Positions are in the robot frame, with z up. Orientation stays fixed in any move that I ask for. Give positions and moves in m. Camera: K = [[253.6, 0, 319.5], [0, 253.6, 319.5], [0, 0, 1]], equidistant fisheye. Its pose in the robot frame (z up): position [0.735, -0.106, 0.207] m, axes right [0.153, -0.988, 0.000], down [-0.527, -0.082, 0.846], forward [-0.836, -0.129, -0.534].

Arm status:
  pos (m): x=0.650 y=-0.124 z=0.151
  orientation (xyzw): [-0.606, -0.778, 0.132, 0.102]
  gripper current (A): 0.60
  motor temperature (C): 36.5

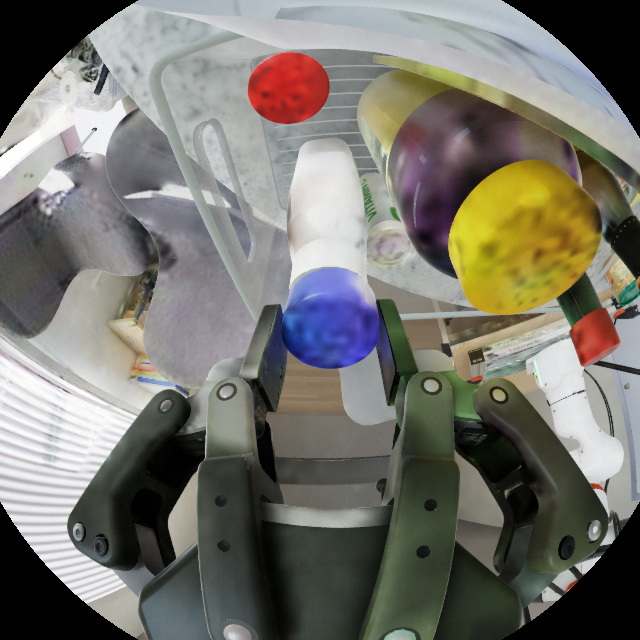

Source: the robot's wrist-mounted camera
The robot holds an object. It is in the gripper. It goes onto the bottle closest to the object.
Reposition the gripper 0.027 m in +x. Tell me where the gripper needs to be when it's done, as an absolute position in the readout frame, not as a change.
x=0.677 y=-0.124 z=0.151
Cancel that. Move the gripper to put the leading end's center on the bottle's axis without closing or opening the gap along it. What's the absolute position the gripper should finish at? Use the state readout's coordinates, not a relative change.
x=0.650 y=-0.123 z=0.151
